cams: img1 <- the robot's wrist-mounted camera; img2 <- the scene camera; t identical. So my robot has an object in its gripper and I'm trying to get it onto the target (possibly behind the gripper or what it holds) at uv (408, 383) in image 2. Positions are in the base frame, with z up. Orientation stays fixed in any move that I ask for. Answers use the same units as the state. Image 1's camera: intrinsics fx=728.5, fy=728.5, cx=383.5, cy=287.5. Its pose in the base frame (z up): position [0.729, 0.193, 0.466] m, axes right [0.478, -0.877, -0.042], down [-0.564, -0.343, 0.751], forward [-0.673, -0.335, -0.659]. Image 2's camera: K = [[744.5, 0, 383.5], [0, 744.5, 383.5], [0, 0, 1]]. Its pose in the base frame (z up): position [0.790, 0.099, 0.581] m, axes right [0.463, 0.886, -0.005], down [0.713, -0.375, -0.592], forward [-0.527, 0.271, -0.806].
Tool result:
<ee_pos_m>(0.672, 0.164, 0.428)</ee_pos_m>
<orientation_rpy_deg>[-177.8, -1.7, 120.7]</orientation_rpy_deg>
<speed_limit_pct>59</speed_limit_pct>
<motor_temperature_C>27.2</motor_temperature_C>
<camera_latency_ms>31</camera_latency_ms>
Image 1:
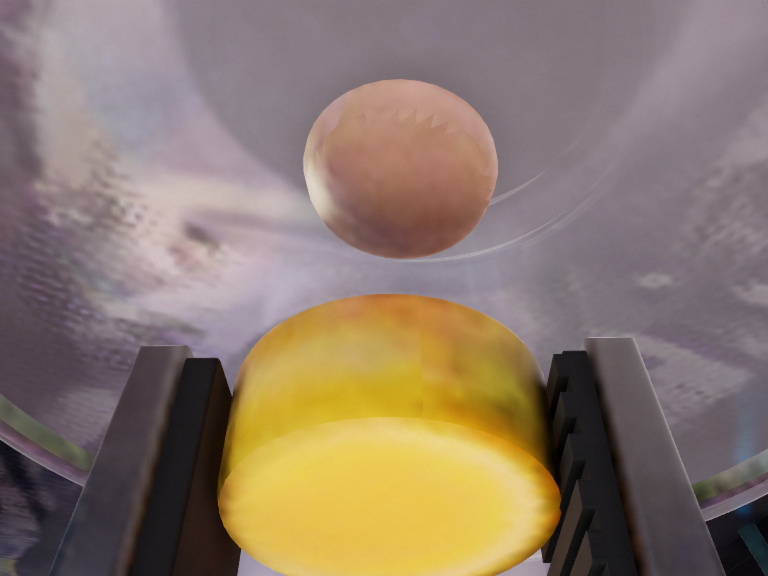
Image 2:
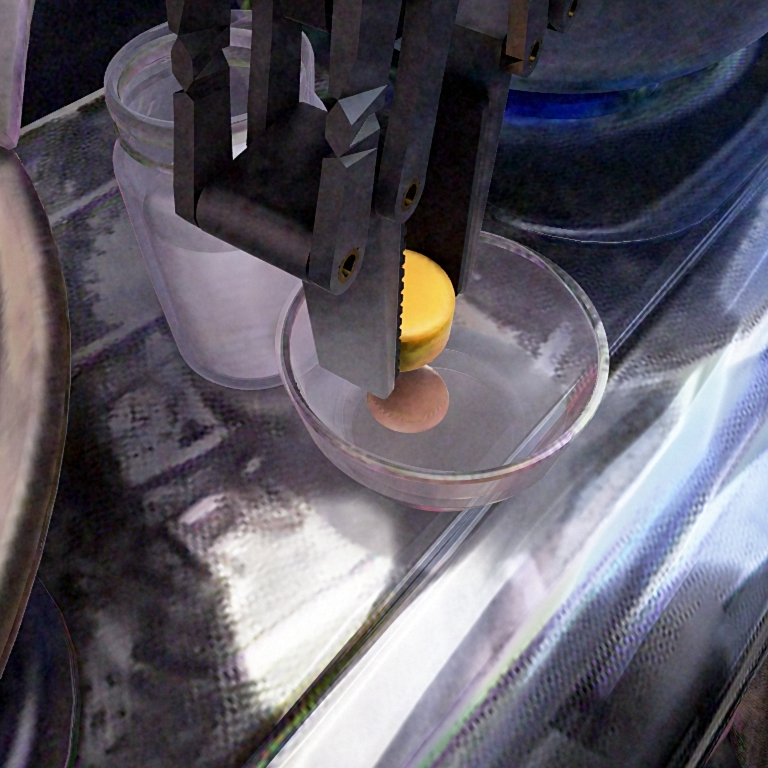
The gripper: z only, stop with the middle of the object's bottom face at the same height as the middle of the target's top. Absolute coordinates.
(0.672, 0.164, 0.405)
